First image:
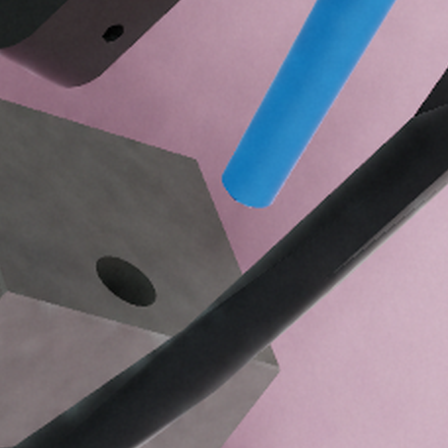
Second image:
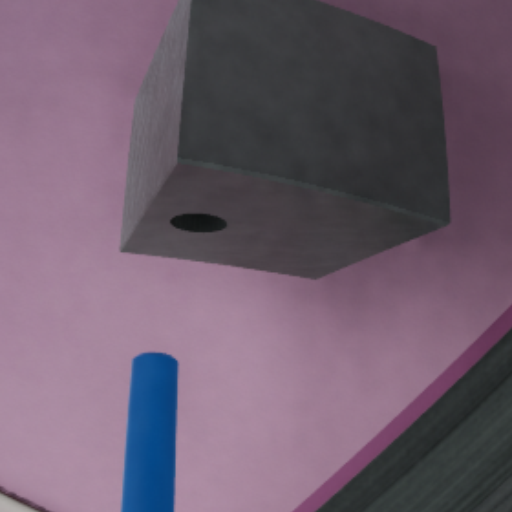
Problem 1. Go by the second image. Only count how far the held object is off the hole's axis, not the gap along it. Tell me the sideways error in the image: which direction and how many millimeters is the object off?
Left, 5.8 mm
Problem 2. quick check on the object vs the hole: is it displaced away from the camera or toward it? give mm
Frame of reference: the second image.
away from the camera, 1.9 mm
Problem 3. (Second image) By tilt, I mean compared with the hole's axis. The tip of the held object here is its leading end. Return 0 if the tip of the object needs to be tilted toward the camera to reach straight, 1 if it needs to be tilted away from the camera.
0
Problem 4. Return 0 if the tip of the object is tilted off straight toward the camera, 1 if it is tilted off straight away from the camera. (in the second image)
1
